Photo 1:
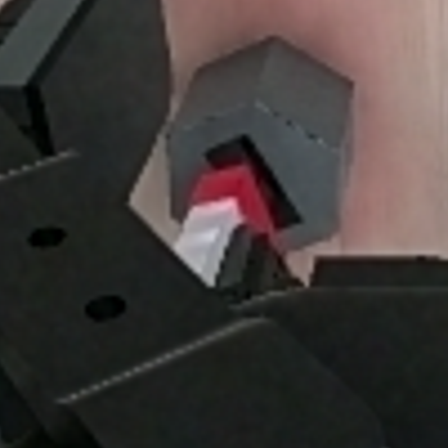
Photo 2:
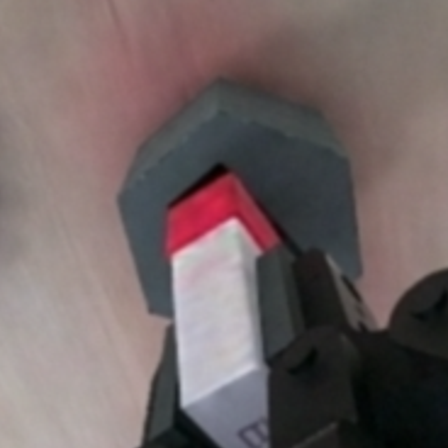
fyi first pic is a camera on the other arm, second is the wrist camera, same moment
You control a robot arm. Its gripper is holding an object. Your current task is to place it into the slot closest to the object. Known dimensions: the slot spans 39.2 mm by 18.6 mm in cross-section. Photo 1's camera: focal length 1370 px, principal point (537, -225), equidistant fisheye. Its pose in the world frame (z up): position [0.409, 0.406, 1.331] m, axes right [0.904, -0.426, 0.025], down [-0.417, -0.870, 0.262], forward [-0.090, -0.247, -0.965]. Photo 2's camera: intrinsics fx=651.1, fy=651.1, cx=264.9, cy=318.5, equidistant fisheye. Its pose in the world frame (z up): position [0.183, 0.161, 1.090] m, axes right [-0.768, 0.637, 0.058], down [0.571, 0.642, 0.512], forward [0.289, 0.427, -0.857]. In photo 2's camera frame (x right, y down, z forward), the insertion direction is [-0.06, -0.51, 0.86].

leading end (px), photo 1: (245, 217)
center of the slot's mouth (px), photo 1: (253, 187)
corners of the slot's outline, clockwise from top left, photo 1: (201, 151), (247, 132), (304, 221), (258, 239)
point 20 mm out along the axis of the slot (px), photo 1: (243, 219)
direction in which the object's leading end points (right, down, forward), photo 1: [0.00, -0.20, 0.98]
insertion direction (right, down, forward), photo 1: [-0.02, -0.26, 0.96]
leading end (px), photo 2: (244, 252)
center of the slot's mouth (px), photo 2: (243, 238)
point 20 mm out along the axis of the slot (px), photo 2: (246, 273)
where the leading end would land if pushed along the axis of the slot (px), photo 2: (242, 227)
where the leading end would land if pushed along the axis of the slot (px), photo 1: (252, 194)
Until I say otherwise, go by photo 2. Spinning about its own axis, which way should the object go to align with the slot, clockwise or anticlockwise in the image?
It should go anticlockwise.
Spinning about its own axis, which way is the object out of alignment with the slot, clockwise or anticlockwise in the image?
It's out clockwise.
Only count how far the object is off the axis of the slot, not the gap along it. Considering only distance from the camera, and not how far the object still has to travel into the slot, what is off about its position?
It is too close to the camera
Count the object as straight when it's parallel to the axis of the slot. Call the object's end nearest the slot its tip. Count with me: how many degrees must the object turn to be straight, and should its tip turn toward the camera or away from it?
3 degrees, away from the camera.
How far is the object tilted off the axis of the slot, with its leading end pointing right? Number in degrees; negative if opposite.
-2
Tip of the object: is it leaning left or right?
Left.
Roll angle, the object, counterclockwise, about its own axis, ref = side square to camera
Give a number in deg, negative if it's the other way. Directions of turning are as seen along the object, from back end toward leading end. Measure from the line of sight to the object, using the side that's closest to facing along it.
24
